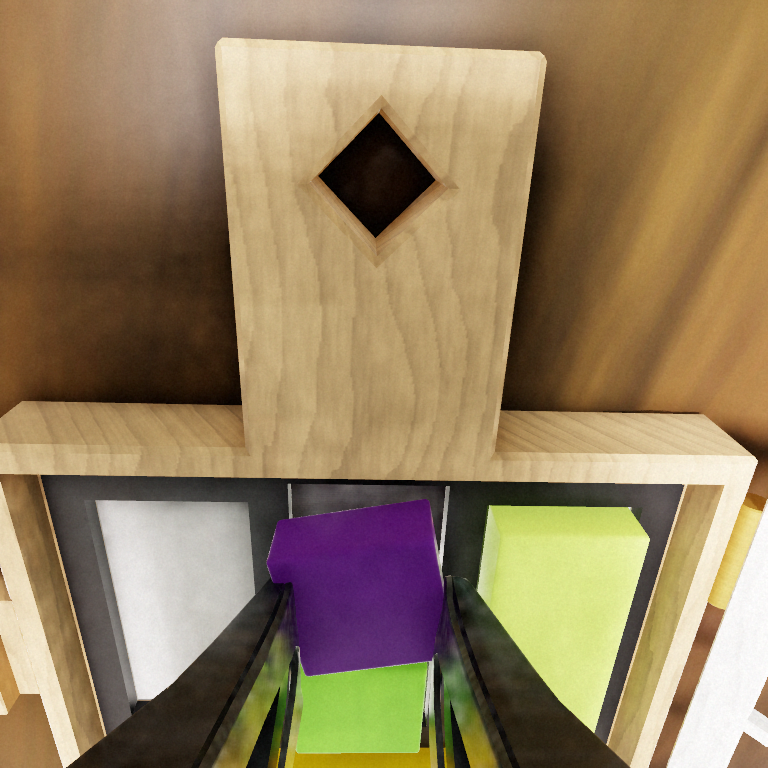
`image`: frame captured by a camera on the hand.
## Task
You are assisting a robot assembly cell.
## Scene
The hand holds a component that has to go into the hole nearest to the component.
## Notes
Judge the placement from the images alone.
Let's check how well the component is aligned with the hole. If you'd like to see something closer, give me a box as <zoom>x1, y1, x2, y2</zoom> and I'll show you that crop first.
<zoom>270, 380, 560, 670</zoom>
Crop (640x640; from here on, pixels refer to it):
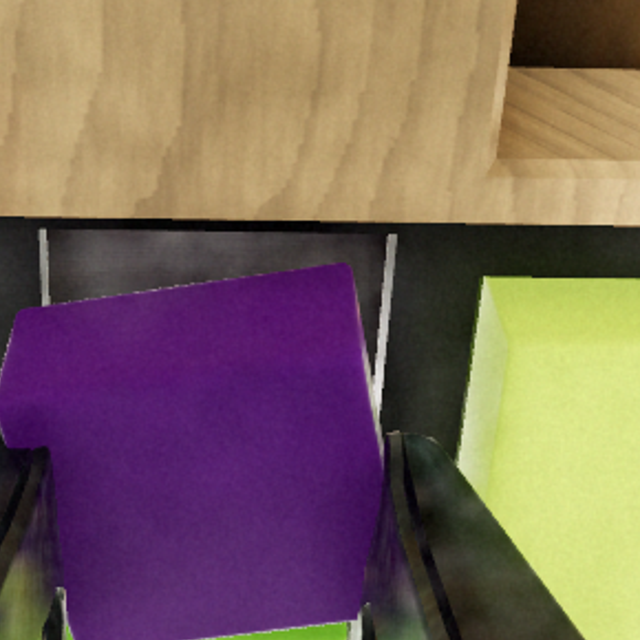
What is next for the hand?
Twist the component 12° clockwise, as seen from its back end. Then guide it straight in.
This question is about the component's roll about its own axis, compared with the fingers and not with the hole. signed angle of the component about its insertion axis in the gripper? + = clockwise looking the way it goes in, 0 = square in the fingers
-12°
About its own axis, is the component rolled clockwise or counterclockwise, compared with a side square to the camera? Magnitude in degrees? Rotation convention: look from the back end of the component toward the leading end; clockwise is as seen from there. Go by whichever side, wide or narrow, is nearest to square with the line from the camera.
13° counterclockwise
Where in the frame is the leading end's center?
(213, 411)
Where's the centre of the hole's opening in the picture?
(214, 373)
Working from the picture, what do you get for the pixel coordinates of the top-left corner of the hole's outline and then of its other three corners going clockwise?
(37, 227), (398, 232), (372, 502), (49, 500)
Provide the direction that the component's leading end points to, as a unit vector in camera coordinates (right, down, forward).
[0.00, -0.42, 0.91]
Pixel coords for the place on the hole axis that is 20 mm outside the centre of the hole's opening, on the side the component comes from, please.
(214, 559)
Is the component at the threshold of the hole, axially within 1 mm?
no
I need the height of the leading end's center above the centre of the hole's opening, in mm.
4.8
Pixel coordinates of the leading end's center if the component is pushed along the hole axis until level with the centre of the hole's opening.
(213, 373)
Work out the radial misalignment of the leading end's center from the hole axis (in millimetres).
0.1
